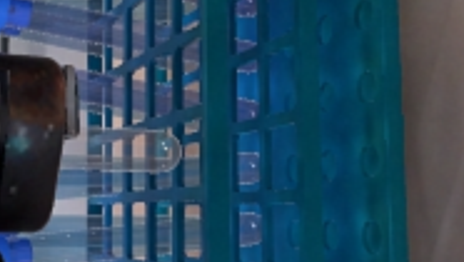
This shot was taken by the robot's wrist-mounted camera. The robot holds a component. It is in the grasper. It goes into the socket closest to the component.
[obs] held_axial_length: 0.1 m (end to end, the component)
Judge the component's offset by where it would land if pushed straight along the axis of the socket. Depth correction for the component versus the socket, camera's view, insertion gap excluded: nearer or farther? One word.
farther

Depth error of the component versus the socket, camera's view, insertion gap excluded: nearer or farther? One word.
nearer
